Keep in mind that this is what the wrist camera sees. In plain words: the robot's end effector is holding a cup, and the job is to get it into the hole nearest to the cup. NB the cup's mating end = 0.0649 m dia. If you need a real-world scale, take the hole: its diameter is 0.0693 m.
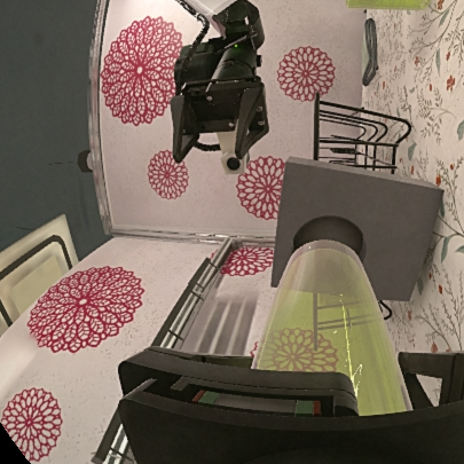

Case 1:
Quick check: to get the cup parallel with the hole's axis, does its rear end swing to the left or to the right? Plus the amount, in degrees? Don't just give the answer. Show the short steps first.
Leading end at (324, 270)
50 mm back along its center line: (325, 315)
If it were straight, that would be at (326, 308)
The difference has a component of 2.4 px to the left
At about 1.52 px/mm, that's 2.4 / 1.52 = 1.6 mm
Its rear end leans asin(1.6 / 50) = 2° that way, so its leading end points to the right
=> 2 degrees right
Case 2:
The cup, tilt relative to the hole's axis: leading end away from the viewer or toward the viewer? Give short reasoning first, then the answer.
If it were straight, the cup would be seen about 30° from end-on
It's seen about 37° from end-on
Its rear end leans 37 - 30 = 7° away from the viewer, so its leading end points toward the viewer
=> Toward
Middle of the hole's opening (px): (329, 251)
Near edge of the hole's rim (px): (326, 215)
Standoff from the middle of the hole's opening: 34.5 mm
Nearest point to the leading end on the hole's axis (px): (330, 269)
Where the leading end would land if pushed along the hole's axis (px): (323, 251)
